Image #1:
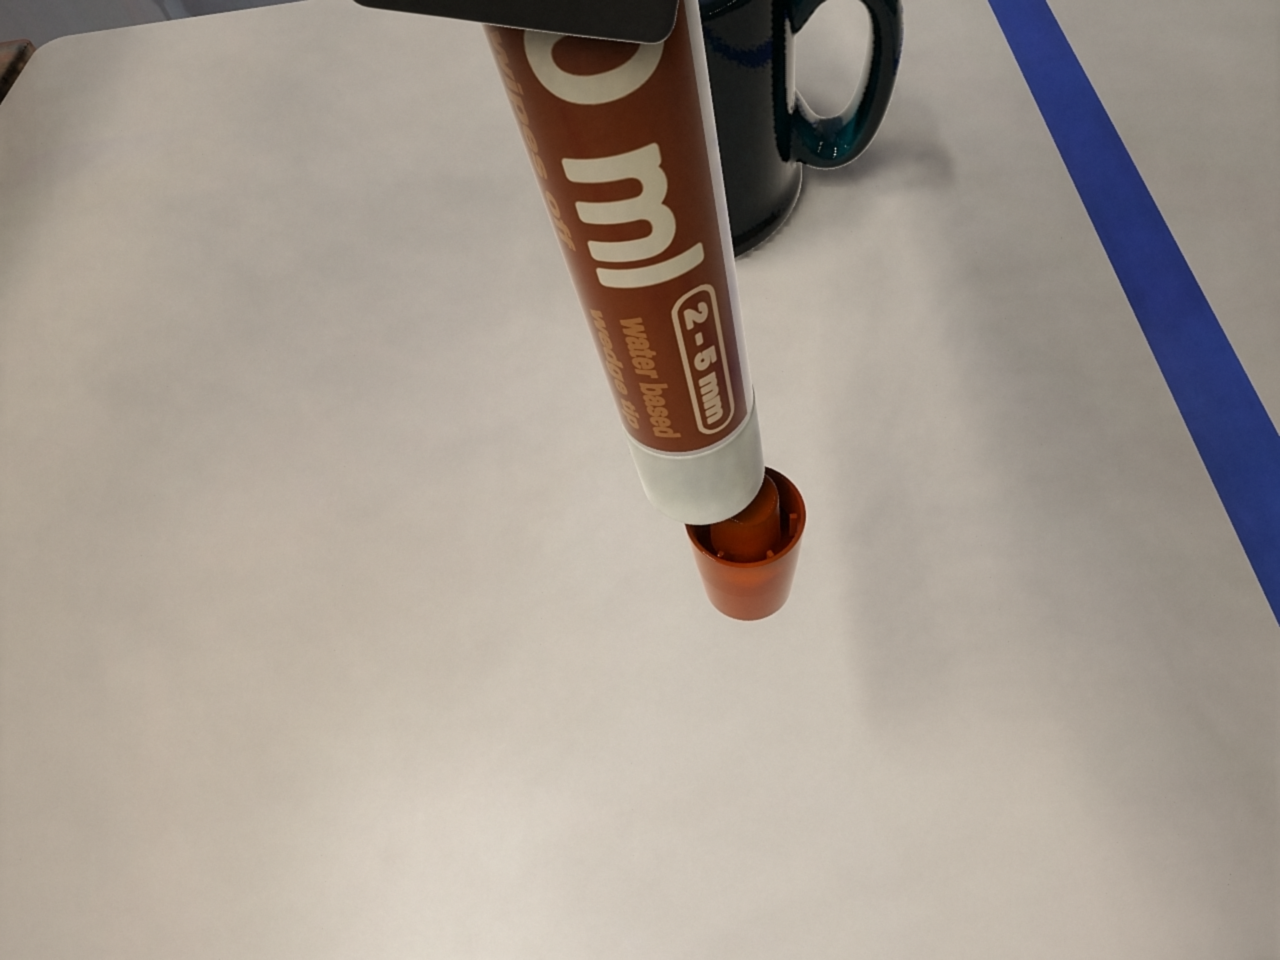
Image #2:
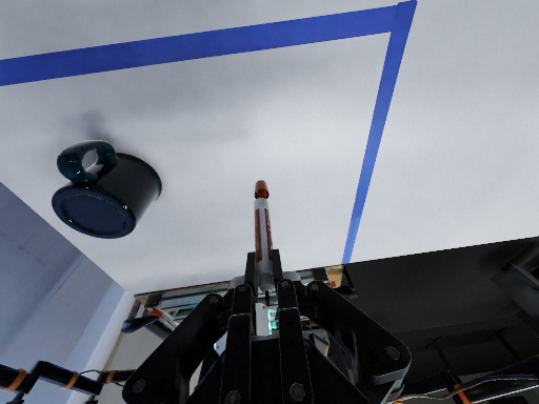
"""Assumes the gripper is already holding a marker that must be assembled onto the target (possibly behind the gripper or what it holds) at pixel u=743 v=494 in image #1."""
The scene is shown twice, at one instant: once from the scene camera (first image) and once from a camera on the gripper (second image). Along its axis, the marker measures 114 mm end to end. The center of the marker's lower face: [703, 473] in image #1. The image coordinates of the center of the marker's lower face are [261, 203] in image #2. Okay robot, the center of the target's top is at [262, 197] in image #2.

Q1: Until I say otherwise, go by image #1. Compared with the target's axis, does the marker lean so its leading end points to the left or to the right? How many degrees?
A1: Right, 4 degrees
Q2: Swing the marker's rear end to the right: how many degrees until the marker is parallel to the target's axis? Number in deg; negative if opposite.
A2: 4
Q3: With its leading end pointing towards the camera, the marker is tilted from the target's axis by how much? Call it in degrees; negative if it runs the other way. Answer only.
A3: 1
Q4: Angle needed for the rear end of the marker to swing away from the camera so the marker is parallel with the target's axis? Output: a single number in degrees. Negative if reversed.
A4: -1
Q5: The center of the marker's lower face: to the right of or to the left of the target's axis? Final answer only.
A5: Left
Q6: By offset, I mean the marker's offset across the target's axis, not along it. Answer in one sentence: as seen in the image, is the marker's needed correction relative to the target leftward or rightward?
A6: Its needed correction is rightward.
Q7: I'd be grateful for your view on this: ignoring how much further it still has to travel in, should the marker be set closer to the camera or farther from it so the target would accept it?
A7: closer
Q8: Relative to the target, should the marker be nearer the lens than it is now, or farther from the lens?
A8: Nearer
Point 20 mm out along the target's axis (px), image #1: [739, 409]
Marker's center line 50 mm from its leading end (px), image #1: [632, 183]
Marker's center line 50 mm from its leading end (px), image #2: [263, 236]
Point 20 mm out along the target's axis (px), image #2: [263, 208]
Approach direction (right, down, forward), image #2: [-0.09, -0.61, 0.79]
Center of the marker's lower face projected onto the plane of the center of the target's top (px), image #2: [260, 201]
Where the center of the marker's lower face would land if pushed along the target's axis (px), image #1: [704, 485]
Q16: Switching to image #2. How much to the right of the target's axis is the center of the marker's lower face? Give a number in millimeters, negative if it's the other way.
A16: -2
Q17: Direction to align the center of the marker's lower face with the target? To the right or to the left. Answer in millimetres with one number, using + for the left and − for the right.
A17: -2
